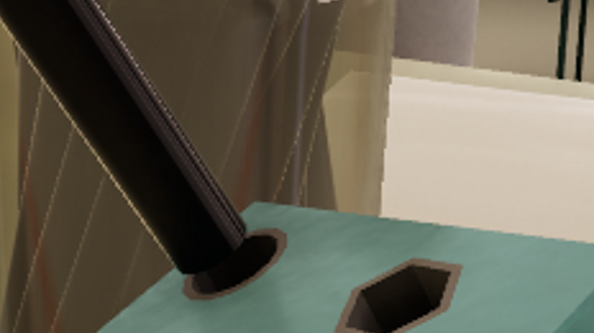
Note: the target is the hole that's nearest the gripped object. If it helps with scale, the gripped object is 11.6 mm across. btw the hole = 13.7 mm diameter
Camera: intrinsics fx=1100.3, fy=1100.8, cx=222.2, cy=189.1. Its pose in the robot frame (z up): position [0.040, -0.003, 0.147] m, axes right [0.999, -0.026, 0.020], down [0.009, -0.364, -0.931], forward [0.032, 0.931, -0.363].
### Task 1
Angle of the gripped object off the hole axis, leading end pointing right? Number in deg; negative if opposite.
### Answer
3.6

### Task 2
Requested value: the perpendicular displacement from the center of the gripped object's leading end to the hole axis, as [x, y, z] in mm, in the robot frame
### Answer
[1.6, -1.2, 0.9]

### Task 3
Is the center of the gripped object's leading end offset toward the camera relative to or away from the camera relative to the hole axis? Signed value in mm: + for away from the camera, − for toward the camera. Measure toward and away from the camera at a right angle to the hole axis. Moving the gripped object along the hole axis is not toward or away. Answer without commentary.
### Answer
2

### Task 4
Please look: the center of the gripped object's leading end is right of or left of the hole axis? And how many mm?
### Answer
Left, 2 mm

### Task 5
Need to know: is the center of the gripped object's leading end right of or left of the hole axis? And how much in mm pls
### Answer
Left, 2 mm

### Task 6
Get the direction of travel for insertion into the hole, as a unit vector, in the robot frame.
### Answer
[0.48, 0.01, -0.88]
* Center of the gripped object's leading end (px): [211, 247]
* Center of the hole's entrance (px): [234, 263]
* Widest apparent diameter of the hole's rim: 97 px
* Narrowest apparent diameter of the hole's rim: 39 px
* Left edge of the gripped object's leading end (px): [177, 270]
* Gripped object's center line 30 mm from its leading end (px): [91, 72]
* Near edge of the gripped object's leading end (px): [220, 262]
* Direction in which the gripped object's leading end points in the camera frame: [0.51, 0.77, 0.39]
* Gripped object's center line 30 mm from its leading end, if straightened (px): [103, 62]
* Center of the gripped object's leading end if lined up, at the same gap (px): [223, 244]
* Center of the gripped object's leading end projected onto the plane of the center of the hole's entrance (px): [222, 265]
